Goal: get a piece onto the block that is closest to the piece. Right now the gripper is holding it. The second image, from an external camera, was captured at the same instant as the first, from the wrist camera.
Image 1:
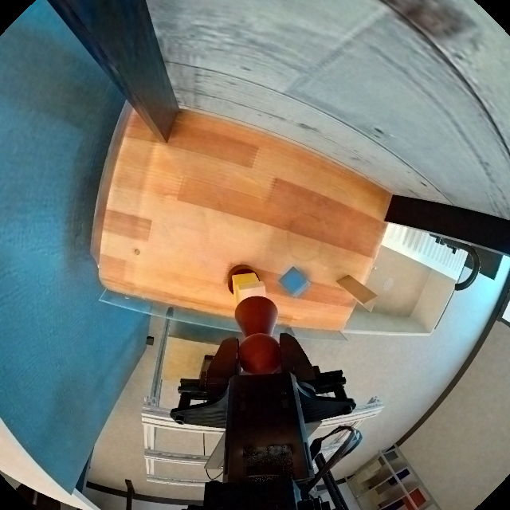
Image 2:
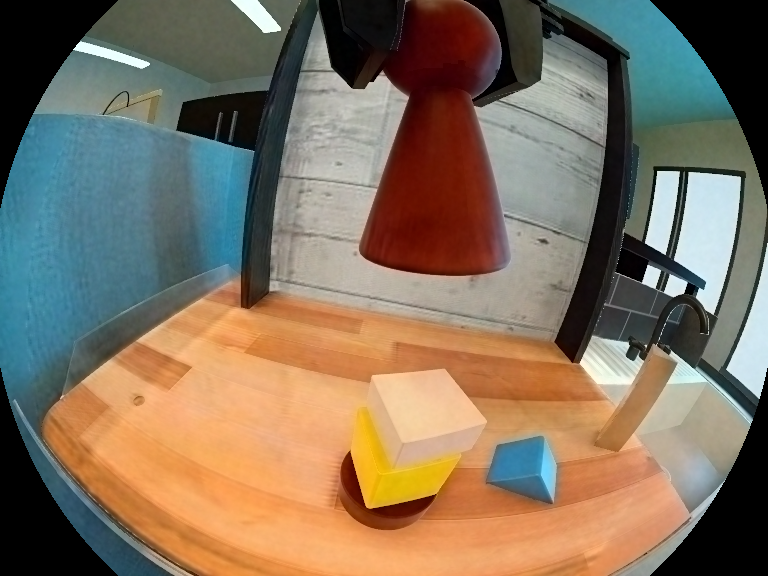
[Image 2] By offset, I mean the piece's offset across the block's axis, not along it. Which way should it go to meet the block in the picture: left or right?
Right

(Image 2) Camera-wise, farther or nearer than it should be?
Farther

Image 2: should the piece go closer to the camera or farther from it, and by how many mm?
closer to the camera, 4.4 mm

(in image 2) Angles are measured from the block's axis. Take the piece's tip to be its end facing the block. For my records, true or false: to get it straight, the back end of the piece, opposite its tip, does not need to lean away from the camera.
False

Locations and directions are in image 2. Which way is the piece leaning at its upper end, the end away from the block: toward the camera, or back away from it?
Toward the camera
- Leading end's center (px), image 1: (256, 314)
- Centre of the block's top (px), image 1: (253, 299)
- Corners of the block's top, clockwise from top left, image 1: (239, 289), (265, 285), (266, 308), (241, 312)
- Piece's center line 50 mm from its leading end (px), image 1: (259, 350)
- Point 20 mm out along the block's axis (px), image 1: (257, 309)
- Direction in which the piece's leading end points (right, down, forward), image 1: [-0.03, -0.30, 0.95]
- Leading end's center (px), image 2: (435, 253)
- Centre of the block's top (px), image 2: (428, 398)
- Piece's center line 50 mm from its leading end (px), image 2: (438, 66)
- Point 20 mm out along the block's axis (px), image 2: (446, 344)
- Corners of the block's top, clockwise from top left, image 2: (370, 374), (445, 367), (489, 421), (402, 443)
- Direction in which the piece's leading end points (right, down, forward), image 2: [-0.01, 0.93, 0.36]
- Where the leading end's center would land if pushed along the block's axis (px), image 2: (402, 382)
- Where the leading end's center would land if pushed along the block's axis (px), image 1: (248, 293)

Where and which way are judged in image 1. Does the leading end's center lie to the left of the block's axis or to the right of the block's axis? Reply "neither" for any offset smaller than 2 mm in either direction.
Left

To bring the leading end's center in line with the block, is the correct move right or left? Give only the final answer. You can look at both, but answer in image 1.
Right

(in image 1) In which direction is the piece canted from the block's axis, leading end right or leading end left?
Right
